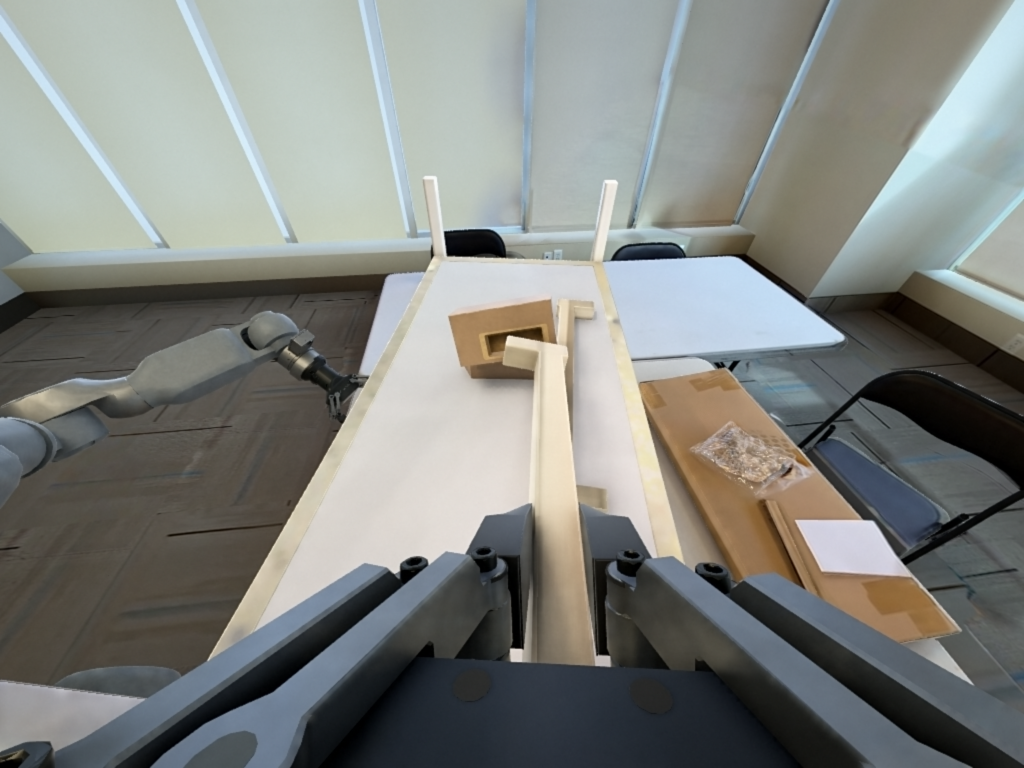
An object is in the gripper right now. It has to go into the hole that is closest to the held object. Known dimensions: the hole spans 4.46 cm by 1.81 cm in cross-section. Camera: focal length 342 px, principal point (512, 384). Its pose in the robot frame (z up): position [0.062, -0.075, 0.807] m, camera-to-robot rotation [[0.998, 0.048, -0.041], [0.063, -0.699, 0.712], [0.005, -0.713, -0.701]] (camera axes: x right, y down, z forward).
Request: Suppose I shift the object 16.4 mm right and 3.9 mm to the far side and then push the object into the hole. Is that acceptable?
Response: Not yet. That move goes the wrong way. Tilt the object's back end 3.3 deg left and 7.5 deg to the near side, pivoting on its leading end. Turn it 20.2 deg counterclockwise, as seen from its back end. Shift the object 16.4 mm left and 3.9 mm to the far side. Then guide it straight in.
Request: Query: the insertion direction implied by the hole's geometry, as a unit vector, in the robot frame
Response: [0.05, 0.93, -0.36]
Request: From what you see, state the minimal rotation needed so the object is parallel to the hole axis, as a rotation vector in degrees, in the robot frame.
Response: [-8, 0, -2]
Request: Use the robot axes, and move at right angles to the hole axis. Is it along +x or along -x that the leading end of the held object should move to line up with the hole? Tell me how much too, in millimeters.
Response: -x, 16.8 mm
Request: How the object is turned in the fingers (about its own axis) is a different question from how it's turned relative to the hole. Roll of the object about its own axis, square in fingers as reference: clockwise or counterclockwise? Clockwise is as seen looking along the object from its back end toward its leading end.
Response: clockwise
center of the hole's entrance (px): (514, 342)
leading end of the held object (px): (535, 350)
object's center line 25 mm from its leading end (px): (534, 367)
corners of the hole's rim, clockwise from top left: (484, 335), (541, 326), (545, 349), (488, 357)
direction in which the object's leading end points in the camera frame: [0.08, -0.52, 0.85]
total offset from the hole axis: 16.8 mm
